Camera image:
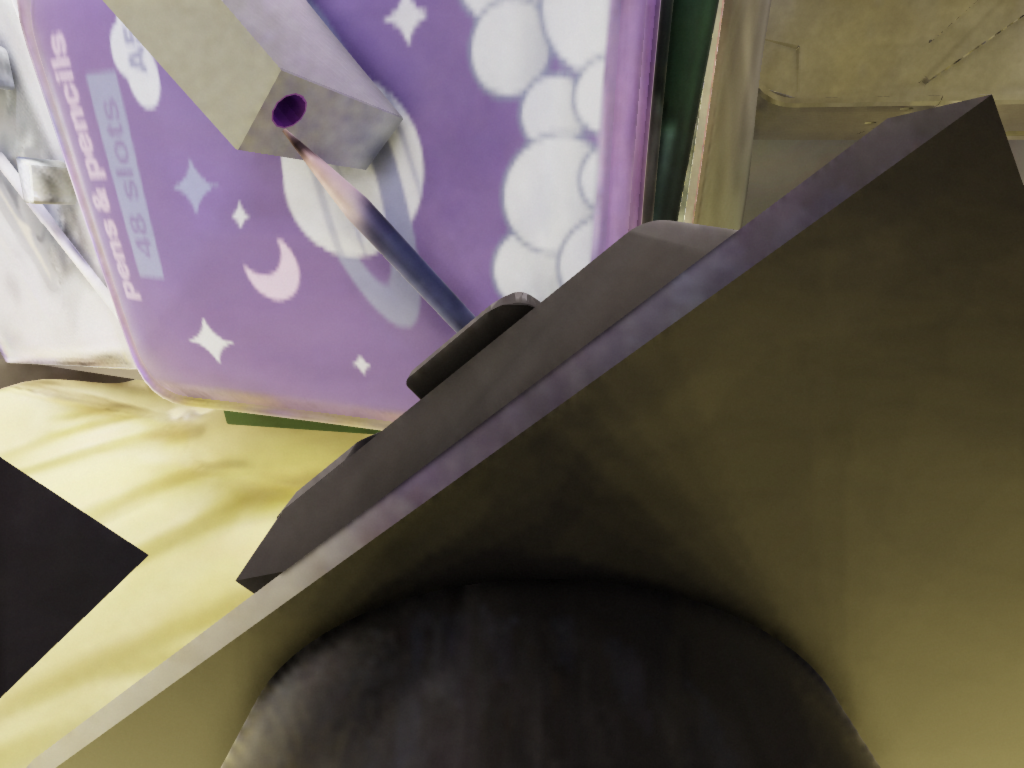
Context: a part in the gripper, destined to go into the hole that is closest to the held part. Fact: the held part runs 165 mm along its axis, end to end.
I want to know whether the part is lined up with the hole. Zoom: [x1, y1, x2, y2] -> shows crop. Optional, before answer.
[220, 60, 380, 220]
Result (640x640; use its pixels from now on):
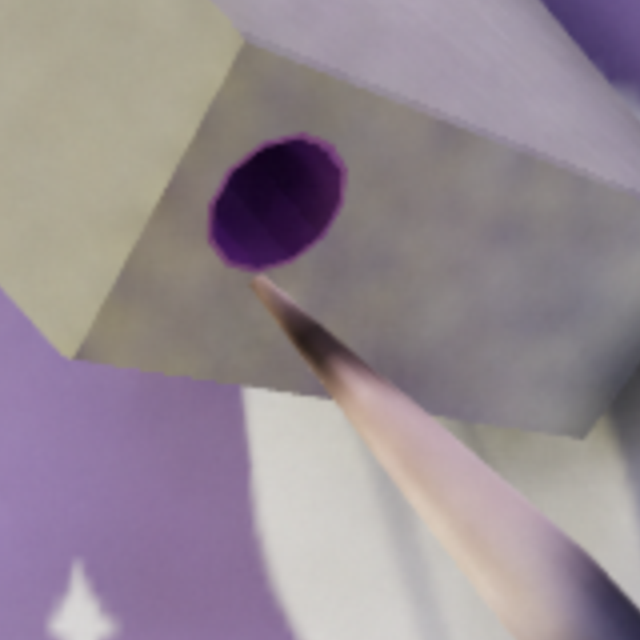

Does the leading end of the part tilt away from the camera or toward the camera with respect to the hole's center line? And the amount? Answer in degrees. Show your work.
If it were straight, the part would be seen about 57° from end-on
It's seen about 72° from end-on
Its tail end leans 72 - 57 = 15° away from the camera, so its leading end points toward the camera
Final answer: Toward, 15 degrees

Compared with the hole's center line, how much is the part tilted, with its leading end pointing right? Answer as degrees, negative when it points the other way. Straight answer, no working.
-2

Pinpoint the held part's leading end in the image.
[256, 280]

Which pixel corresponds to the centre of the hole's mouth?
[278, 205]

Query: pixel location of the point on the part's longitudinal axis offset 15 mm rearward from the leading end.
[460, 499]

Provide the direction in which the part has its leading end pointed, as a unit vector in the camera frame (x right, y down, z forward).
[-0.65, -0.68, -0.35]

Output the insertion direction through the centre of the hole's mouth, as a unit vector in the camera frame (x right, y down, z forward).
[-0.65, -0.75, -0.11]

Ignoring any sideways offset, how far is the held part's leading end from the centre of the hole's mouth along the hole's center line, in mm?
1.9 mm

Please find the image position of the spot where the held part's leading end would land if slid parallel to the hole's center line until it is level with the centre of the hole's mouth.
[232, 253]

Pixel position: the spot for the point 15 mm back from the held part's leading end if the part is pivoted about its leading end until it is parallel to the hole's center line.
[437, 487]
